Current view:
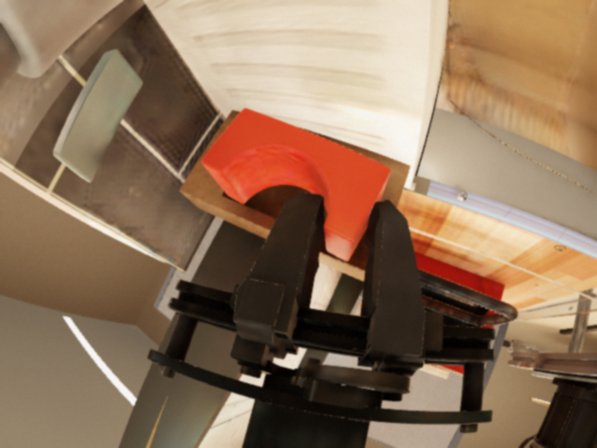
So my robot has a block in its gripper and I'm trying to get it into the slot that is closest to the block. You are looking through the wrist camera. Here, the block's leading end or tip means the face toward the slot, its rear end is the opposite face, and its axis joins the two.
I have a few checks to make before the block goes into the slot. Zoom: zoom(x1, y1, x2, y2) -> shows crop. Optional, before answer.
zoom(160, 90, 460, 390)
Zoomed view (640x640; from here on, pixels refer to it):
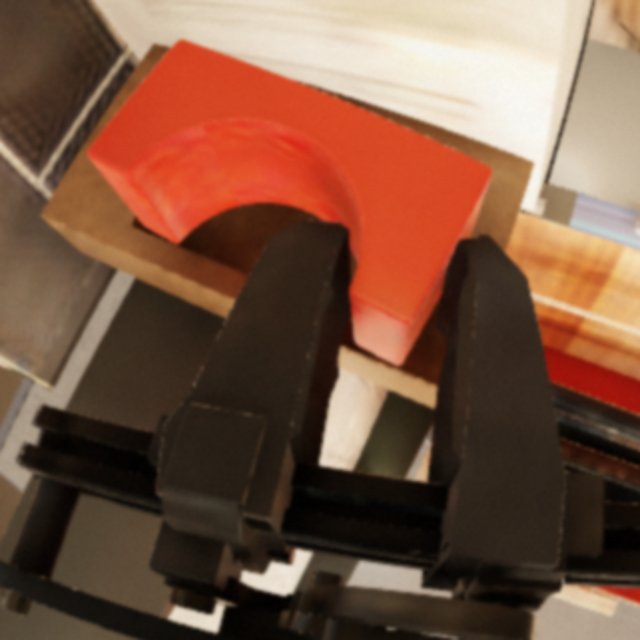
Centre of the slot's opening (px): [273, 217]
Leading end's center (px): [298, 233]
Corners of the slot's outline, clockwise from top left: [189, 127], [427, 211], [376, 328], [130, 226]
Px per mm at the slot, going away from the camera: 4.0
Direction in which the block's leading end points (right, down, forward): [0.12, 0.33, 0.94]
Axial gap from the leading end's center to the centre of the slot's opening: 10.8 mm
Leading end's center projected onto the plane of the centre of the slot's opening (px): [304, 253]
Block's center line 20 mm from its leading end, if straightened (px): [285, 186]
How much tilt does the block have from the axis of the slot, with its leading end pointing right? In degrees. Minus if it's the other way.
0
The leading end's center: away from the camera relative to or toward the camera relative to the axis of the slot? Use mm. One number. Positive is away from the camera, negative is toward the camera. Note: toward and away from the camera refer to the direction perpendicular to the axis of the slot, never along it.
-10.6
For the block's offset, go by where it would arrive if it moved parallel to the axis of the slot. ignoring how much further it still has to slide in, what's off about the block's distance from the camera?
it's too close
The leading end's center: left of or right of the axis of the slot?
Right
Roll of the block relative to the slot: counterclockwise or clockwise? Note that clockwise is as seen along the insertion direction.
Clockwise
